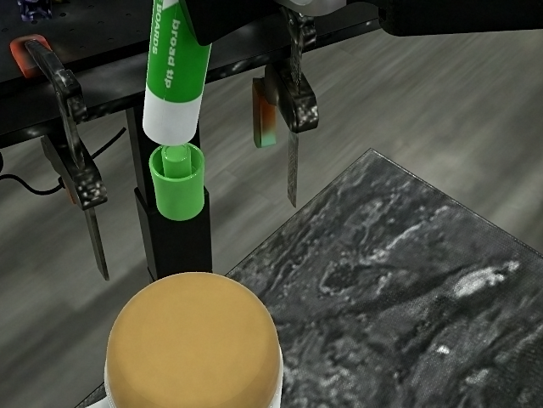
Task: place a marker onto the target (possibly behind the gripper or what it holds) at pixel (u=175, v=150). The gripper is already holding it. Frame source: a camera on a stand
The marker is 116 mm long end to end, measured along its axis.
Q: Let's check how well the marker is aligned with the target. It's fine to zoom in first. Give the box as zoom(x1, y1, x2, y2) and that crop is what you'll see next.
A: zoom(80, 40, 260, 220)
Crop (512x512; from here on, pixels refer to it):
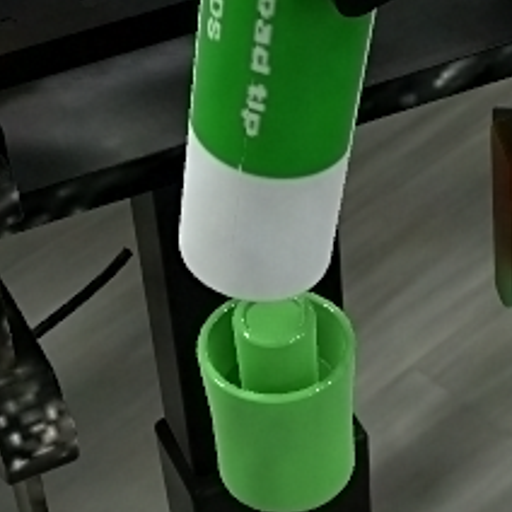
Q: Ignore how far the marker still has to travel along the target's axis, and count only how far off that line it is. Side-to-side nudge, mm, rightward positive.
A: 1.6 mm
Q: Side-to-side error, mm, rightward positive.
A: -1.6 mm
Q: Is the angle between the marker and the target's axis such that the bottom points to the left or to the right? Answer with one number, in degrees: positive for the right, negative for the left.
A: -9
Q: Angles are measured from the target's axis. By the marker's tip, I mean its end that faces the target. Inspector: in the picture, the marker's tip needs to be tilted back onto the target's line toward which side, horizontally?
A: Right
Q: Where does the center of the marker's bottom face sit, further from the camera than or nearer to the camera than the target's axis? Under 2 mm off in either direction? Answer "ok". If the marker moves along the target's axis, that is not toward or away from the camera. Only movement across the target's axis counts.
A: ok
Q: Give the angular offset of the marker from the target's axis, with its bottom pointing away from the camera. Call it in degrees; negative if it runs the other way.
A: +2
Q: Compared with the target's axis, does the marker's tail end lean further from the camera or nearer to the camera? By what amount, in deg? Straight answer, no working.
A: nearer, 2°
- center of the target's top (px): (273, 314)
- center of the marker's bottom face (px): (254, 250)
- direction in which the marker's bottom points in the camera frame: [-0.20, 0.63, 0.75]
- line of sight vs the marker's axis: 45°
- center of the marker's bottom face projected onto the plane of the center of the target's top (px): (261, 323)
